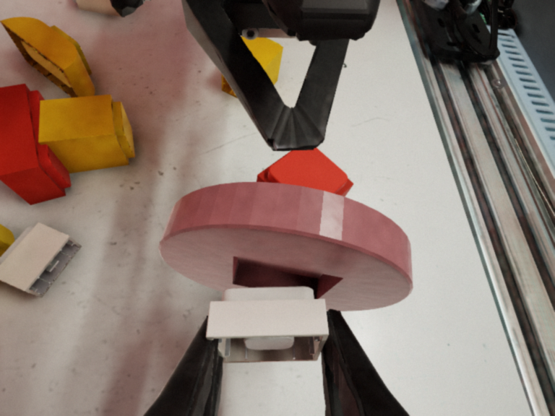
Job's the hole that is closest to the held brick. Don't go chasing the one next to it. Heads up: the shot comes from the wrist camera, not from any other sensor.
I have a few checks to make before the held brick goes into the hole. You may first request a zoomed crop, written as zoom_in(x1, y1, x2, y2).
zoom_in(160, 180, 390, 410)
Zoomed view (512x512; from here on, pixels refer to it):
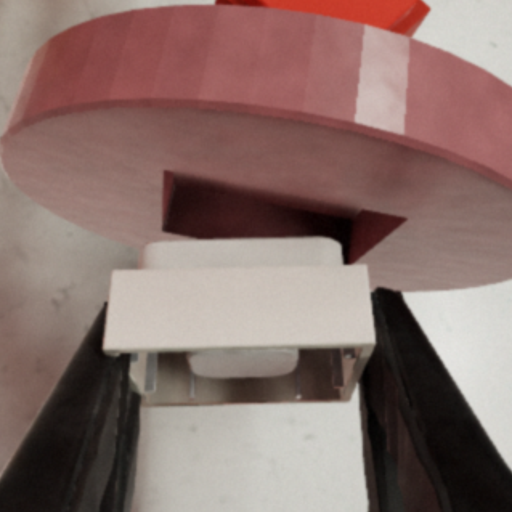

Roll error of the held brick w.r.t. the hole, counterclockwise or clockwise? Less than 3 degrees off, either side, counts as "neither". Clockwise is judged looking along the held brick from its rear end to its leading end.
Counterclockwise

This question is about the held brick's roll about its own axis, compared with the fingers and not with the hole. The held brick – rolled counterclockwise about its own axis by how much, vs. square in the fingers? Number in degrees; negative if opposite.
1.7

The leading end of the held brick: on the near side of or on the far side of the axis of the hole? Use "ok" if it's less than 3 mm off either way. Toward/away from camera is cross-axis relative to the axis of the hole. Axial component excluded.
ok

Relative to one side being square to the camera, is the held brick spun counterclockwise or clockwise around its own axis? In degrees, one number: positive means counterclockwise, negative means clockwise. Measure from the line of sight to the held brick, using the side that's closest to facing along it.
1.4

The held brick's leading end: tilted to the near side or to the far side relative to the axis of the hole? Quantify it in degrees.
9.1 degrees to the far side

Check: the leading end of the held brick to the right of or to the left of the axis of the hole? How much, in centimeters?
0.27 cm left

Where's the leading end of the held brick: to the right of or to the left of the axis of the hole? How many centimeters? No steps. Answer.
0.27 cm left

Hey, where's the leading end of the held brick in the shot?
[242, 274]

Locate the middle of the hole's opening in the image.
[269, 225]

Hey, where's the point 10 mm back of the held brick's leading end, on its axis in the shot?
[242, 346]

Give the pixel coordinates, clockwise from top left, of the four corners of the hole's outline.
[163, 169], [409, 218], [348, 267], [161, 231]

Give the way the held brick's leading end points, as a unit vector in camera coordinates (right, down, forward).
[-0.02, -0.79, 0.61]

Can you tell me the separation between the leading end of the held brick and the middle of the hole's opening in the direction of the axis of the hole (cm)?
0.77

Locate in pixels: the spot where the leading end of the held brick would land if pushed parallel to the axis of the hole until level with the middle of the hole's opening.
[251, 223]

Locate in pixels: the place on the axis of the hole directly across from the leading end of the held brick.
[261, 277]

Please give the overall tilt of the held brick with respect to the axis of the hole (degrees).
13.3
